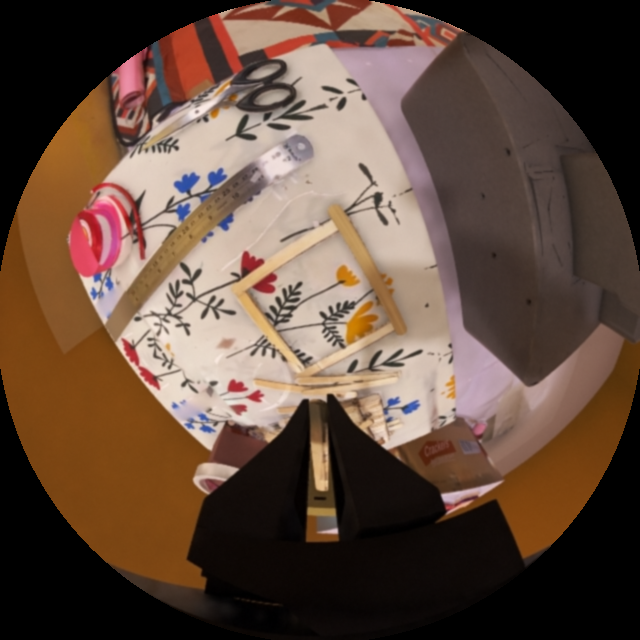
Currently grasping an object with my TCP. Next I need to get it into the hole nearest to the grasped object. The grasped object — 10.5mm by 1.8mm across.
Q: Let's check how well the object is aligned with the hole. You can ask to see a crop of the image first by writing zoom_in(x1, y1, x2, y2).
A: zoom_in(280, 430, 380, 530)
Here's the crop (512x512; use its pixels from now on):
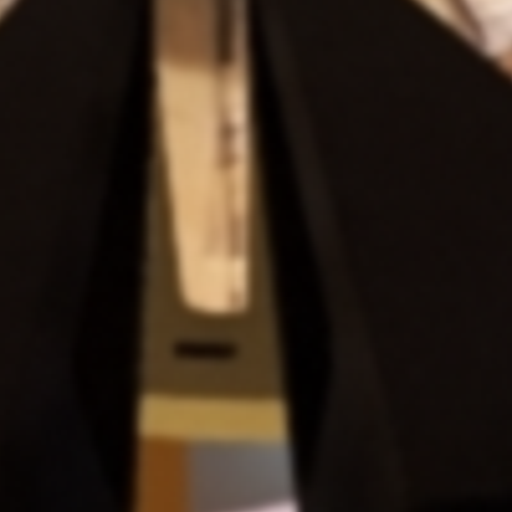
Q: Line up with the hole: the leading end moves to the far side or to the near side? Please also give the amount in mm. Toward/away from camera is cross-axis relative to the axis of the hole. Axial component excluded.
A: Far side, 3 mm
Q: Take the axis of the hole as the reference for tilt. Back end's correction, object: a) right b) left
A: a
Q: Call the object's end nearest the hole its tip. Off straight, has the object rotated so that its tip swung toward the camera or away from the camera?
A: Away from the camera
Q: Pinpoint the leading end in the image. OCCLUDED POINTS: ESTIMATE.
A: (215, 308)
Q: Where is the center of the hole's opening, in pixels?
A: (205, 350)
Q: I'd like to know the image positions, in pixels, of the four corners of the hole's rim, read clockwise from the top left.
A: (174, 341), (237, 344), (237, 360), (173, 356)
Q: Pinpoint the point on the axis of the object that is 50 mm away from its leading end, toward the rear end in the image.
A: (209, 188)
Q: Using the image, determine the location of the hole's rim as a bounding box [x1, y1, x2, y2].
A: [173, 341, 237, 360]
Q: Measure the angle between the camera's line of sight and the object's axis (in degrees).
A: 20.5 degrees
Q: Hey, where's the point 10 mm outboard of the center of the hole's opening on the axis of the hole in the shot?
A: (212, 333)
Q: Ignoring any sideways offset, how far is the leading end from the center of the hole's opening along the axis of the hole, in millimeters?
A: Unclear from this far: about 15 to 40 mm. A closer look would settle it.
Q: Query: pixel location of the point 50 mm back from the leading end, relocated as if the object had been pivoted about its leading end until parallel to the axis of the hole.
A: (262, 178)
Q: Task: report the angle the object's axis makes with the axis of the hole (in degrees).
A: 8.7 degrees
